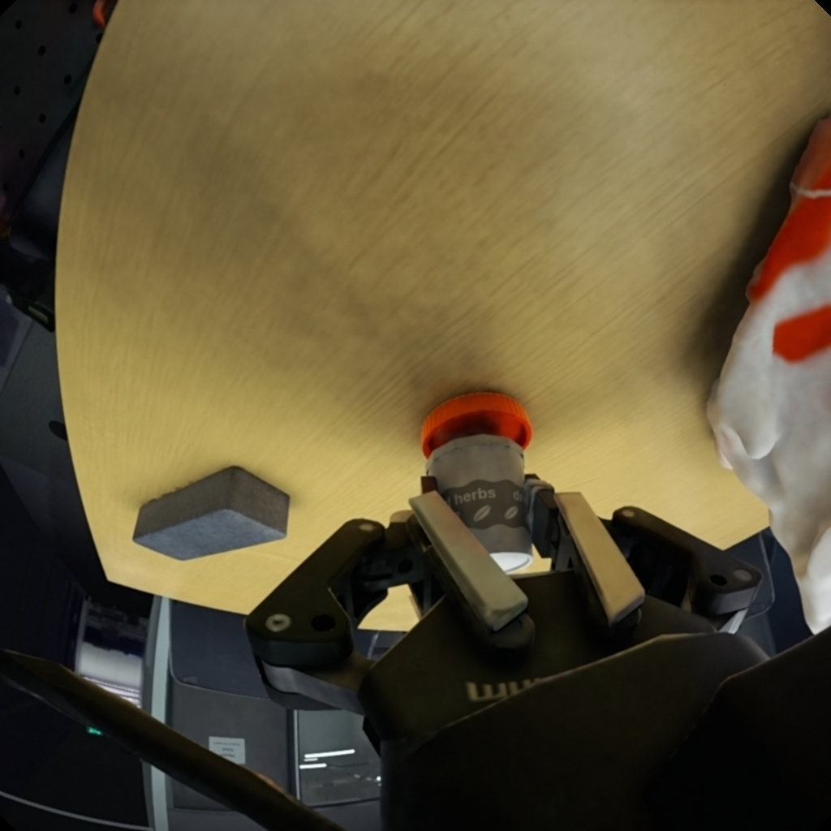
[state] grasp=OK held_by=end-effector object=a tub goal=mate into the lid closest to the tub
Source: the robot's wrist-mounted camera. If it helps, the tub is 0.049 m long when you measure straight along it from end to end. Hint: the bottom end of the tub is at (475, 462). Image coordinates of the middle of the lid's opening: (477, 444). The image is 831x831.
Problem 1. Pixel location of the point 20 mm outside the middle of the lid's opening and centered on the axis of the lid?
(484, 482)
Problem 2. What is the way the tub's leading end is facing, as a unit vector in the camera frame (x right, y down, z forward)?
[-0.04, -0.79, 0.61]
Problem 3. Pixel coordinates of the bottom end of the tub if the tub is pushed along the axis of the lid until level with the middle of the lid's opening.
(472, 448)
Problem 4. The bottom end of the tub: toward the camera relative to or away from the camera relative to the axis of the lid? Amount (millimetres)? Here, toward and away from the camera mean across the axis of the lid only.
Away, 3 mm
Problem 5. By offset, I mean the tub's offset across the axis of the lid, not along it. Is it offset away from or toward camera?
Away
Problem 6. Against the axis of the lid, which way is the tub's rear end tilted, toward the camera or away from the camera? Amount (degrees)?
0°
